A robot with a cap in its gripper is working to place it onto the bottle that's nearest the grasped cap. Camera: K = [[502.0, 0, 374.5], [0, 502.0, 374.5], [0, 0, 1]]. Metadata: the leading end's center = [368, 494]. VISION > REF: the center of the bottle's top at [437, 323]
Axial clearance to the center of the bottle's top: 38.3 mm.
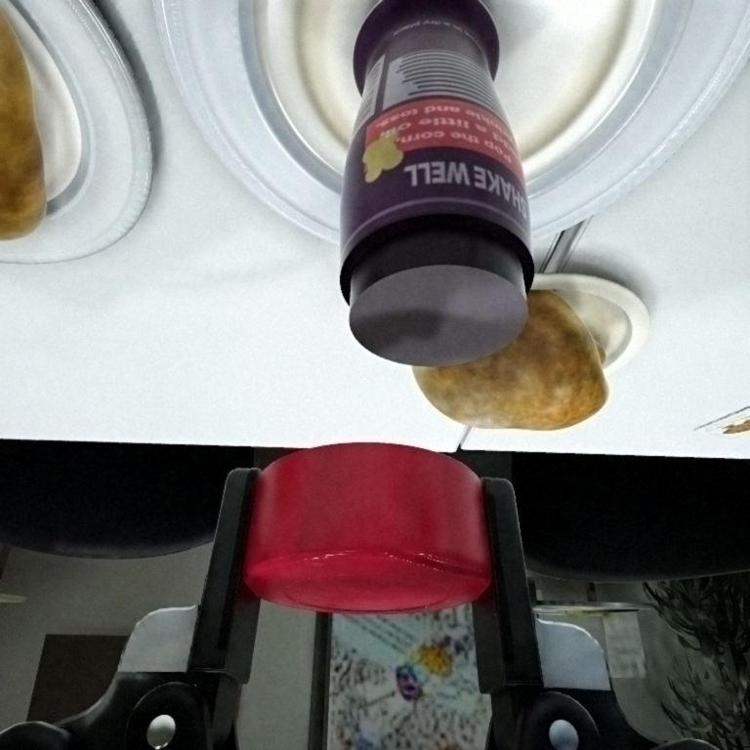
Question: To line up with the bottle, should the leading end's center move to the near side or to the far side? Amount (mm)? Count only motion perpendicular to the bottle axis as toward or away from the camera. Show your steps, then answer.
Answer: Leading end at [368, 494], bottle at [437, 323]
Gap along the axis ≈ 38.3 mm
Pushed straight on, it lands at [372, 347]
Its miss has a component of 22.2 px to the far side
Scale that way ≈ 2.19 px/mm
Offset = 22.2 / 2.19 = 10.1 mm
So: 10.1 mm to the near side
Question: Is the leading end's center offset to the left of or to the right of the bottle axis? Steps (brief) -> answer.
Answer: Leading end at [368, 494], bottle at [437, 323]
Gap along the axis ≈ 38.3 mm
Pushed straight on, it lands at [372, 347]
Its miss has a component of 64.5 px left
Scale that way ≈ 4.03 px/mm
Offset = 64.5 / 4.03 = 16.0 mm
So: left
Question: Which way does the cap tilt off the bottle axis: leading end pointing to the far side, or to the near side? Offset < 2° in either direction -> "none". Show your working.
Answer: Leading end at [368, 494]
20 mm back along its center line: [367, 589]
If it were straight, that would be at [366, 591]
The difference has a component of 1.5 px to the near side
At about 0.59 px/mm, that's 1.5 / 0.59 = 2.5 mm
Its back end leans asin(2.5 / 20) = 7° that way, so its leading end points to the far side
So: far side
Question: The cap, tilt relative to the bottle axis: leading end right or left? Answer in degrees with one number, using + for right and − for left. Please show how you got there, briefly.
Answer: Leading end at [368, 494]
20 mm back along its center line: [367, 589]
If it were straight, that would be at [366, 591]
The difference has a component of 1.7 px right
At about 4.96 px/mm, that's 1.7 / 4.96 = 0.3 mm
Its back end leans asin(0.3 / 20) = 1° that way, so its leading end points left
So: -1
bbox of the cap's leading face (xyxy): [256, 441, 482, 530]
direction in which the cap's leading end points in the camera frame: [0.01, -0.81, 0.58]
